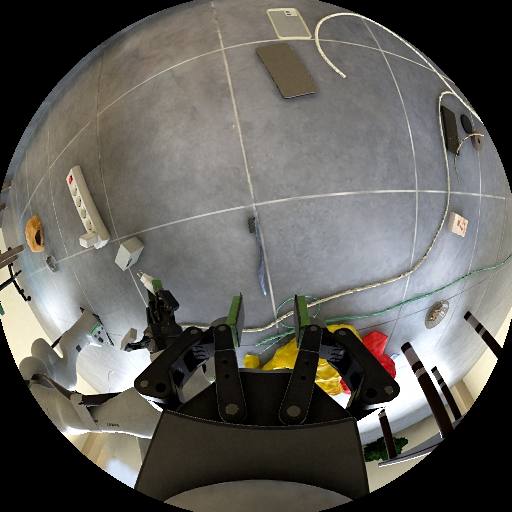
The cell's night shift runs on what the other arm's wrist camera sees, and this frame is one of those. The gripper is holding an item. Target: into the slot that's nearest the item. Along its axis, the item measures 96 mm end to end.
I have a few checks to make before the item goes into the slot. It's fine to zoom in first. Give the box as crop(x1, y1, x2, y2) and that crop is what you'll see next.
crop(90, 210, 190, 310)
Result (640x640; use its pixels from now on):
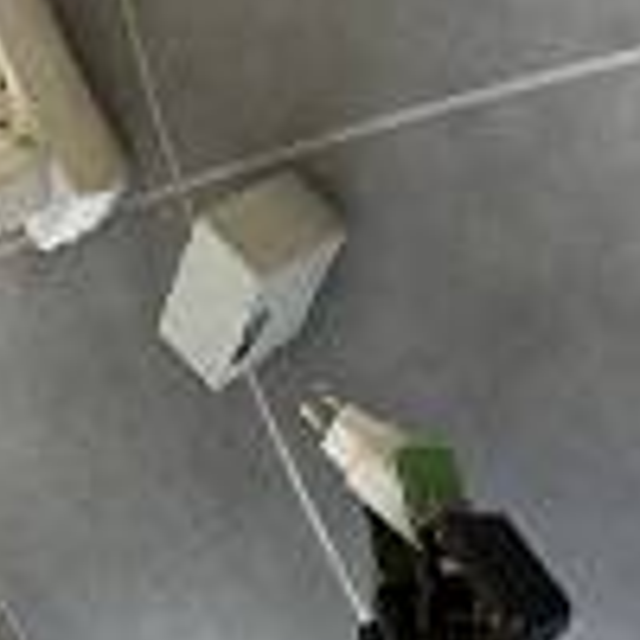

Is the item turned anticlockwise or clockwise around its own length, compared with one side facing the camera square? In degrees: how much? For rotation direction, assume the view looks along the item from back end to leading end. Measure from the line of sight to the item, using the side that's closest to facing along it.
Hard to tell from this view: somewhere between 59 deg clockwise and 19 deg clockwise. A closer look or another angle would help.

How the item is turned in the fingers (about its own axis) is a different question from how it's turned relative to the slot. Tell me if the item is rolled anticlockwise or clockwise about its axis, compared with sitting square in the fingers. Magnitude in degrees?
Unclear from this view: somewhere between 26 deg clockwise and 13 deg anticlockwise. A closer look or another angle would help.
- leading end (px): x=307, y=394
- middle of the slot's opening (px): x=249, y=339

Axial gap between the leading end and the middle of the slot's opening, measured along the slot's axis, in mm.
Can't tell exactly at this size: roughly 21 to 72 mm. A closer look would settle it.
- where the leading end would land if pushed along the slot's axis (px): x=253, y=340
